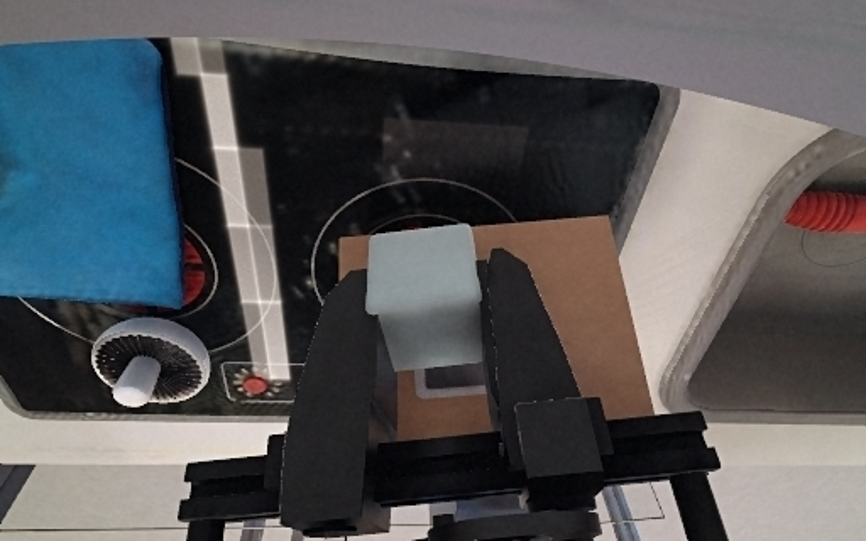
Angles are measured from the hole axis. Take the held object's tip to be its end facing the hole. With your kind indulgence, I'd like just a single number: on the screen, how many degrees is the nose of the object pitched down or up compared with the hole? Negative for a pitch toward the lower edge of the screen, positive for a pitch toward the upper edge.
-21°
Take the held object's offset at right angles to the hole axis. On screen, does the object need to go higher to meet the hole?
Yes
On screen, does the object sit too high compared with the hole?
No
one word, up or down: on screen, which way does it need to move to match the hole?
up
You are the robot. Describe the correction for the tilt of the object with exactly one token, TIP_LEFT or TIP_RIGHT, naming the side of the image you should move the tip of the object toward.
TIP_LEFT
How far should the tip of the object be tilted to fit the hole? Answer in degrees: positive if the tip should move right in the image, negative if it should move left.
-5°
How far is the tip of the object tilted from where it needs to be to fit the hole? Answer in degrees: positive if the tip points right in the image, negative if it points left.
+5°
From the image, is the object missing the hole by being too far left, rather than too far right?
Yes
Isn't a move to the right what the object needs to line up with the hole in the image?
Yes
